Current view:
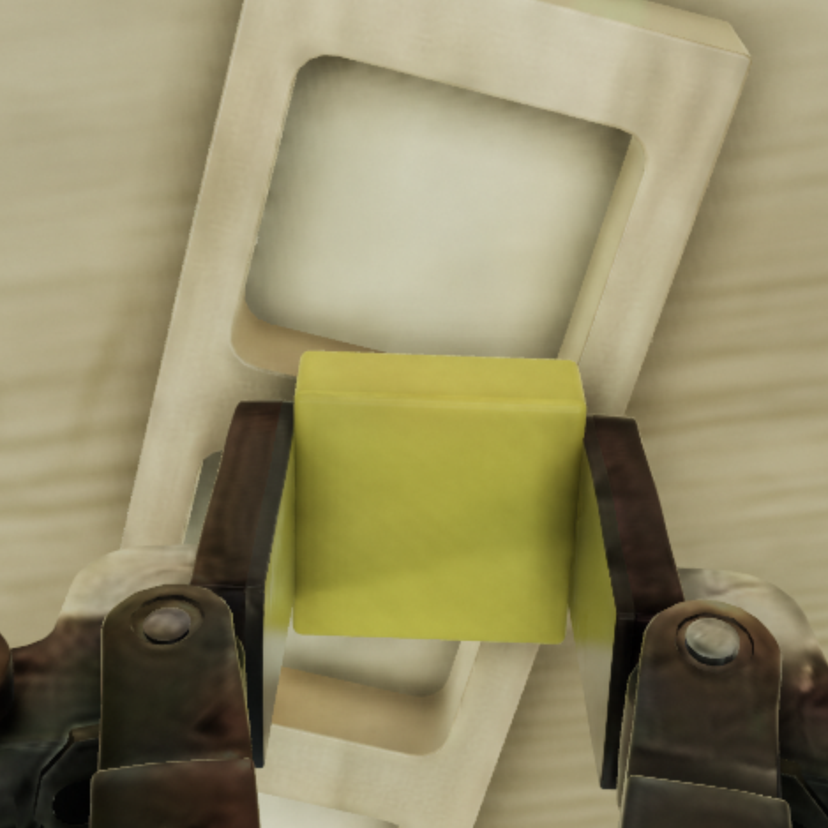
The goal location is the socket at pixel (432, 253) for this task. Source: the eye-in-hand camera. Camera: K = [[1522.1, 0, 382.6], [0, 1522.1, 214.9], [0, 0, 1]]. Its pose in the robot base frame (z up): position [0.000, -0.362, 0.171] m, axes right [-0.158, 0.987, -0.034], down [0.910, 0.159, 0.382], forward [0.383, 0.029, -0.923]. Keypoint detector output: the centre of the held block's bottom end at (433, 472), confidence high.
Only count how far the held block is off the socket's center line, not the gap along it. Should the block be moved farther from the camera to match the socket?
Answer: No

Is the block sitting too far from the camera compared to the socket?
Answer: Yes

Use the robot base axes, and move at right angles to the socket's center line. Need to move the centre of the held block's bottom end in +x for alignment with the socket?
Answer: no
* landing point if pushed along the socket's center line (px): (433, 458)
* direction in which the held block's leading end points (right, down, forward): [0.02, -0.38, 0.92]

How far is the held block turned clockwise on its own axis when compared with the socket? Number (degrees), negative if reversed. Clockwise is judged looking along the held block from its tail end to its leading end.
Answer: -13

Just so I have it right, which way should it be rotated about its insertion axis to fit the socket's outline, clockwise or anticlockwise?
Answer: Clockwise

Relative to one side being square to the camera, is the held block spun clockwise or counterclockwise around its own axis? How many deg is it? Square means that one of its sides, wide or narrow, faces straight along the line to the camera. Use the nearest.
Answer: clockwise, 3 deg
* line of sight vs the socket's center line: 24 deg

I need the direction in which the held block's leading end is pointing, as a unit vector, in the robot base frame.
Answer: [0.00, -0.01, -1.00]

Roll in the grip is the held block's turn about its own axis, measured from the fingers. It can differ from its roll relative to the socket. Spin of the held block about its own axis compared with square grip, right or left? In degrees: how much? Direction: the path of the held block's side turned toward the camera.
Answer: right, 1 deg

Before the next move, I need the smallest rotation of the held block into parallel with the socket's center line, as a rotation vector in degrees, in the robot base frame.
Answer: [1, 0, 0]
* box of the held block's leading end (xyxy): [298, 346, 578, 590]

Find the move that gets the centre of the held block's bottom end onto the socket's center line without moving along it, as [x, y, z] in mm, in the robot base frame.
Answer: [-26.3, -4.7, 0.0]

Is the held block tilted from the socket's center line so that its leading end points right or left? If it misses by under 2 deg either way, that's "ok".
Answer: ok
